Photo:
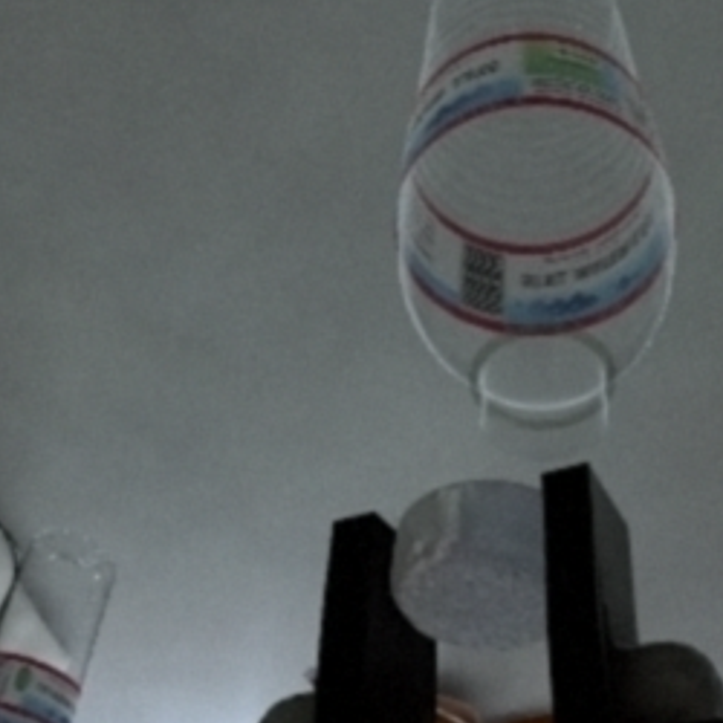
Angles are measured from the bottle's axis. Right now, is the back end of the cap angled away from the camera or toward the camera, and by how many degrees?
Toward the camera, 6 degrees
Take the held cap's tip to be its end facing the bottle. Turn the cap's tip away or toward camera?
toward
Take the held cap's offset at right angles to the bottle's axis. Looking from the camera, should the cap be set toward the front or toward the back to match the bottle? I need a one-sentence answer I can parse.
It should be set toward the back.
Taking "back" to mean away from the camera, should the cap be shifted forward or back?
back
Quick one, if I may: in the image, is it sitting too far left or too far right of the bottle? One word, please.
left
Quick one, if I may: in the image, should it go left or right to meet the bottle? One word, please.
right
